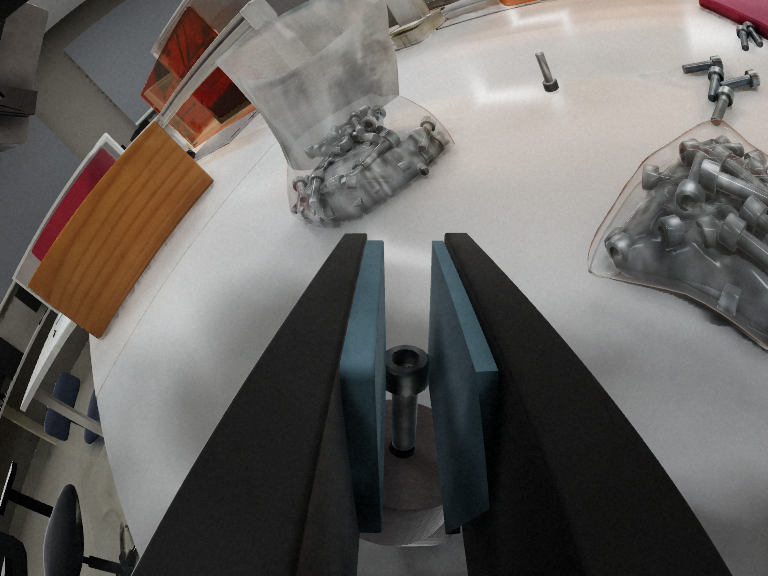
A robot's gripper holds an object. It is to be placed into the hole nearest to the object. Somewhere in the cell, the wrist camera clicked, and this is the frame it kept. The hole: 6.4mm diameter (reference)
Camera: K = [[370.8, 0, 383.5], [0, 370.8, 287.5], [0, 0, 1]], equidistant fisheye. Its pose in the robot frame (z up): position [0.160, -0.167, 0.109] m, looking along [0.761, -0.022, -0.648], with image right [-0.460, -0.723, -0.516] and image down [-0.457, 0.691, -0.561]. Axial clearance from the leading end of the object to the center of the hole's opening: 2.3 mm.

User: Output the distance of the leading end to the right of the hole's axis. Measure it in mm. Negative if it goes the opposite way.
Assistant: 0.1

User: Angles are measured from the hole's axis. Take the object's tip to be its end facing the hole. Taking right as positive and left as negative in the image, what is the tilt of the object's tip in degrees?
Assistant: 9°

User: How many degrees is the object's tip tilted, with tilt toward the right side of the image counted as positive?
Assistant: 9°

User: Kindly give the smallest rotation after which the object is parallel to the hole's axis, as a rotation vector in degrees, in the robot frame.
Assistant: [8, -3, -3]

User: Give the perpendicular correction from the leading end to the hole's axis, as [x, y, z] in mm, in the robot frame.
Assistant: [0.2, 0.0, 0.0]

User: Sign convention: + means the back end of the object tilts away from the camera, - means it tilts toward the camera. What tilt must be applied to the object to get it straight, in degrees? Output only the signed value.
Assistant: +3

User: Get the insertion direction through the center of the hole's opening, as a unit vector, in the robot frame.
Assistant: [0.00, 0.70, -0.71]

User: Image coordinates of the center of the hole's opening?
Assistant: x=401, y=448

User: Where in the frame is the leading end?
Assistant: x=403, y=443

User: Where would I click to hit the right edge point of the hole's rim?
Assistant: x=414, y=451

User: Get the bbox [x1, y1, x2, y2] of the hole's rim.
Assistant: [388, 438, 414, 458]

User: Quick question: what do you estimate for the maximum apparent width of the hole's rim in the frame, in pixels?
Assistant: 26

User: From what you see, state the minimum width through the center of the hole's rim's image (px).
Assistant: 19

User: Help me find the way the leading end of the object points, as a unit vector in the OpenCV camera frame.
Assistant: [0.02, 0.89, 0.45]

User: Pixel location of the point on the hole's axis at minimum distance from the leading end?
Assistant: x=403, y=442

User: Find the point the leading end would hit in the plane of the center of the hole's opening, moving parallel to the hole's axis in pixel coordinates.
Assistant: x=401, y=448

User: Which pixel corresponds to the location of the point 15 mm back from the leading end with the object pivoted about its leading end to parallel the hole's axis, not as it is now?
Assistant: x=415, y=398
